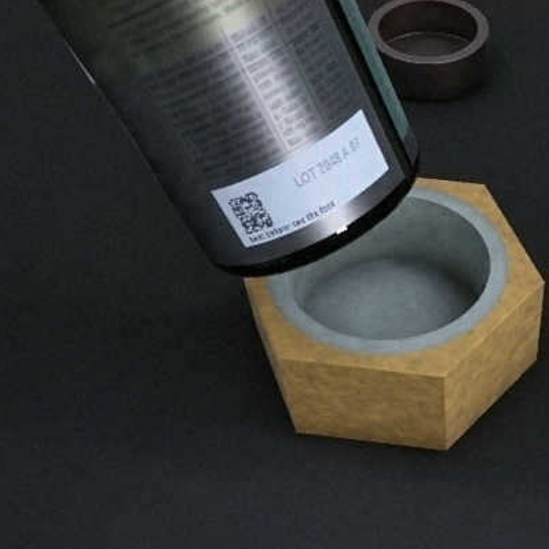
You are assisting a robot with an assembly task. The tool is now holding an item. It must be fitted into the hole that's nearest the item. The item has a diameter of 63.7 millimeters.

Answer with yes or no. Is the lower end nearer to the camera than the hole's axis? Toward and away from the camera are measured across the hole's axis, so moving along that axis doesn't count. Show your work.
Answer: Lower end at [320, 215], hole at [387, 263]
Gap along the axis ≈ 45.3 mm
Pushed straight in, it lands at [339, 332]
Its miss has a component of 63.1 px nearer to the camera
Scale that way ≈ 2.22 px/mm
Offset = 63.1 / 2.22 = 28.4 mm
Answer: yes
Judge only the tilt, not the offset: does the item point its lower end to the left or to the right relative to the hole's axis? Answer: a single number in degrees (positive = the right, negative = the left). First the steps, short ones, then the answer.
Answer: Lower end at [320, 215]
50 mm back along its center line: [218, 26]
If it were straight, that would be at [289, 33]
The difference has a component of 73.9 px to the left
At about 4.41 px/mm, that's 73.9 / 4.41 = 16.8 mm
Its back end leans asin(16.8 / 50) = 20° that way, so its lower end points to the right
Answer: +20
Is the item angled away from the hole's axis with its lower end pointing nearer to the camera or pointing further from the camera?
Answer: nearer
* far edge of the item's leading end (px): [326, 170]
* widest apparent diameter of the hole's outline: 206 px
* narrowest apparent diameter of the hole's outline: 144 px
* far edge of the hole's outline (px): [377, 196]
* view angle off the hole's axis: 48 degrees
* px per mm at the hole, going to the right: 3.0
